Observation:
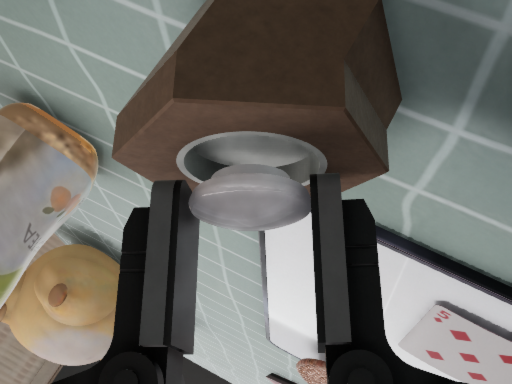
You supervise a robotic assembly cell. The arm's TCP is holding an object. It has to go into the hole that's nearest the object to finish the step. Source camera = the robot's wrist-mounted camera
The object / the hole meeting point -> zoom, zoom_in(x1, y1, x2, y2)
zoom_in(110, 70, 370, 330)
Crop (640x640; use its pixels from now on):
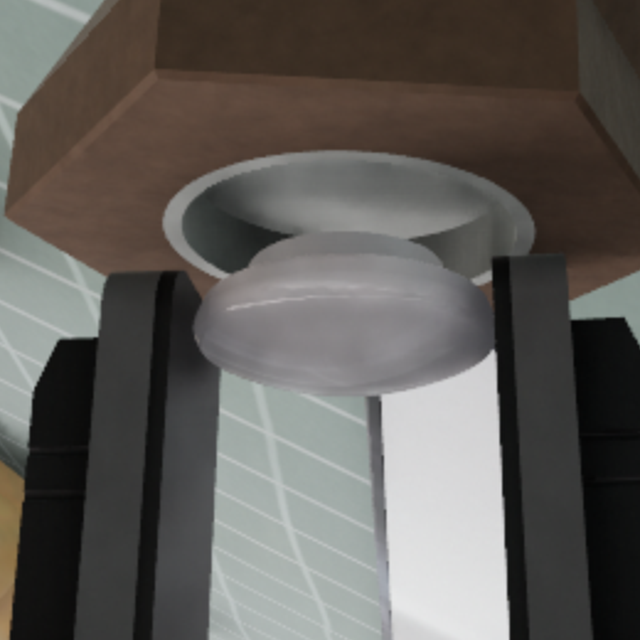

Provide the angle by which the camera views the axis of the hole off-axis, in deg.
66

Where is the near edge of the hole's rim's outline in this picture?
(351, 160)

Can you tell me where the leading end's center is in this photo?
(346, 271)

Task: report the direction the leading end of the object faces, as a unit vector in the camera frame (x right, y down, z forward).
[0.00, -0.93, 0.37]

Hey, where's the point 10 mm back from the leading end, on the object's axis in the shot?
(345, 366)

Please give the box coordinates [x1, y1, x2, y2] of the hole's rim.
[182, 160, 515, 297]

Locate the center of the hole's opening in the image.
(349, 236)

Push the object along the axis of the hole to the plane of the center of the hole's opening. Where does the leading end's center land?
(347, 228)

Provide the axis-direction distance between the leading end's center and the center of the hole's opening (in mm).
4.6
